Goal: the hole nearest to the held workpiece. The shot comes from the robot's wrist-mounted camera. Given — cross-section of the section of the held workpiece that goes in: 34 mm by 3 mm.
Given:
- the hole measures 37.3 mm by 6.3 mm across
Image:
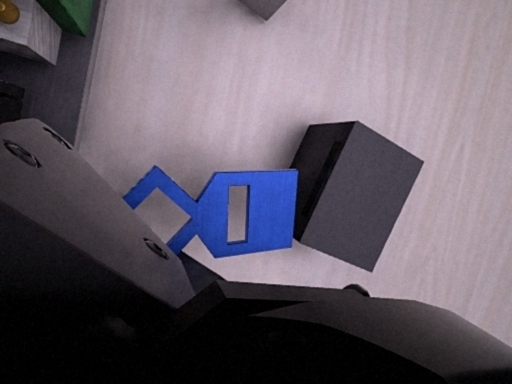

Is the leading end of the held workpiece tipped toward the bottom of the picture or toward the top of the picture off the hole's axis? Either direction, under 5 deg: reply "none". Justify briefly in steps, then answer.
Leading end at [293, 209]
50 mm back along its center line: [173, 219]
If it were straight, that would be at [183, 159]
The difference has a component of 56.0 px toward the bottom of the picture
At about 2.72 px/mm, that's 56.0 / 2.72 = 20.6 mm
Its tail end leans asin(20.6 / 50) = 24° that way, so its leading end points toward the top of the picture
So: Up

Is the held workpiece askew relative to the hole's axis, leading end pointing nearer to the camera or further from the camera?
Further

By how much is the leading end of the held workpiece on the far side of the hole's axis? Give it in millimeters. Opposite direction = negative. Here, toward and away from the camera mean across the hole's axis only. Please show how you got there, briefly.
Leading end at [293, 209], hole at [320, 178]
Gap along the axis ≈ 9.8 mm
Pushed straight in, it lands at [311, 217]
Its miss has a component of 9.2 px nearer to the camera
Scale that way ≈ 1.14 px/mm
Offset = 9.2 / 1.14 = 8.1 mm
So: -8.1

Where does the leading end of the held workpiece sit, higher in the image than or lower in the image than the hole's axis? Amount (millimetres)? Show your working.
Leading end at [293, 209], hole at [320, 178]
Gap along the axis ≈ 9.8 mm
Pushed straight in, it lands at [311, 217]
Its miss has a component of 38.8 px toward the bottom of the picture
Scale that way ≈ 2.26 px/mm
Offset = 38.8 / 2.26 = 17.2 mm
So: 17.2 mm lower

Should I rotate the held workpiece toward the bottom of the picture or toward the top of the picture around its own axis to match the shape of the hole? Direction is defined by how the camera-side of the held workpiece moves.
Up

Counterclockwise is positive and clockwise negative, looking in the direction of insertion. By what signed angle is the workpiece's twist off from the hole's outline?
-2°
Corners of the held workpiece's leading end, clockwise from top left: [294, 169], [298, 170], [292, 247], [288, 245]
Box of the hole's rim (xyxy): [300, 141, 342, 217]
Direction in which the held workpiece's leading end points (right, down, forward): [0.91, -0.05, 0.41]
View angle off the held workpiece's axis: 59 deg
